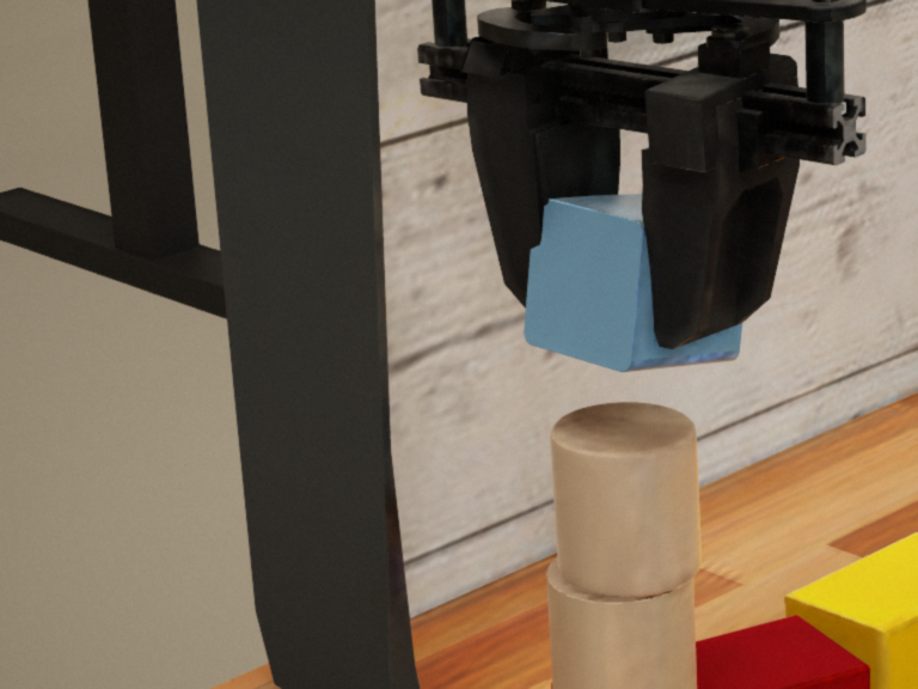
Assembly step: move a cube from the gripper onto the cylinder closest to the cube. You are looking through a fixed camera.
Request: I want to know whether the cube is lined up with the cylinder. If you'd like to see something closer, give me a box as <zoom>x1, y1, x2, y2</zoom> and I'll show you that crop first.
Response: <zoom>430, 140, 780, 490</zoom>
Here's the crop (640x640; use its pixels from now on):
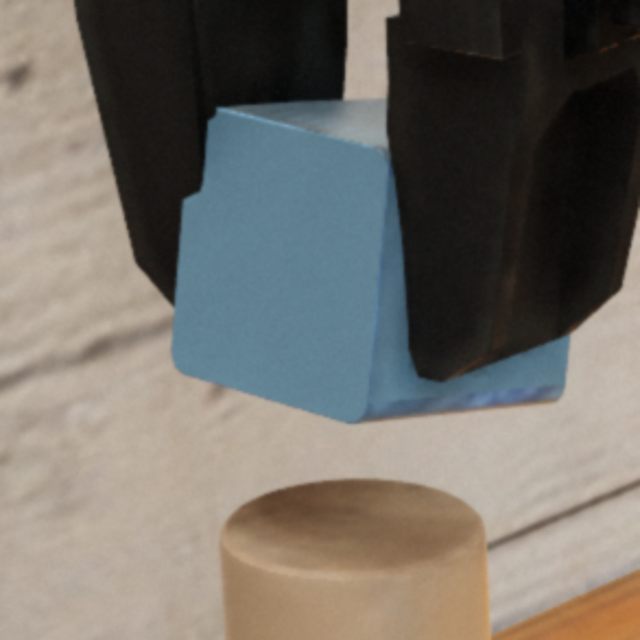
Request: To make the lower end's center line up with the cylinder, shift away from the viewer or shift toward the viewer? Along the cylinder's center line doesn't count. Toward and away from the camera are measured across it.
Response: away
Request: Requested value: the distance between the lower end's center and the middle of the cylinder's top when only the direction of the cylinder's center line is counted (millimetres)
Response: 15.8
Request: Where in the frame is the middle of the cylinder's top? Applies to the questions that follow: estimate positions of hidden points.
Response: (351, 521)
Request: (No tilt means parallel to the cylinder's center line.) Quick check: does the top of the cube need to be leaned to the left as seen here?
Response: Yes.
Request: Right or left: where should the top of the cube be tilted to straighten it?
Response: left
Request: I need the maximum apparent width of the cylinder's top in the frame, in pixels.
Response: 265
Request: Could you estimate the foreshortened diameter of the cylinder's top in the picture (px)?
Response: 98
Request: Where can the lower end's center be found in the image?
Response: (365, 389)
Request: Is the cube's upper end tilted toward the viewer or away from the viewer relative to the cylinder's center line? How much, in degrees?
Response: 9 degrees away
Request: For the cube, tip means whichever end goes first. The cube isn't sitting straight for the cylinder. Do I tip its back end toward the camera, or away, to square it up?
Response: Toward
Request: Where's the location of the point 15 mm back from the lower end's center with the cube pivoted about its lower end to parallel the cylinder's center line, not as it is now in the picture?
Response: (360, 254)
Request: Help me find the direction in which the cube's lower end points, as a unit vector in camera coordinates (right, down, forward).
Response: [-0.07, 0.98, 0.20]
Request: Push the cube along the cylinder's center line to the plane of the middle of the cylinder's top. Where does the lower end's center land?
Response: (370, 527)
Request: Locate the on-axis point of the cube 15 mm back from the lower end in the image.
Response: (377, 249)
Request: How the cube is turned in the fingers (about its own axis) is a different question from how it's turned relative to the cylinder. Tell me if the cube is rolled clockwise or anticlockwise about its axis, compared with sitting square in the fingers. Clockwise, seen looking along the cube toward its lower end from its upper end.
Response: clockwise
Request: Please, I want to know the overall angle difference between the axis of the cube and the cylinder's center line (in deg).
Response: 11
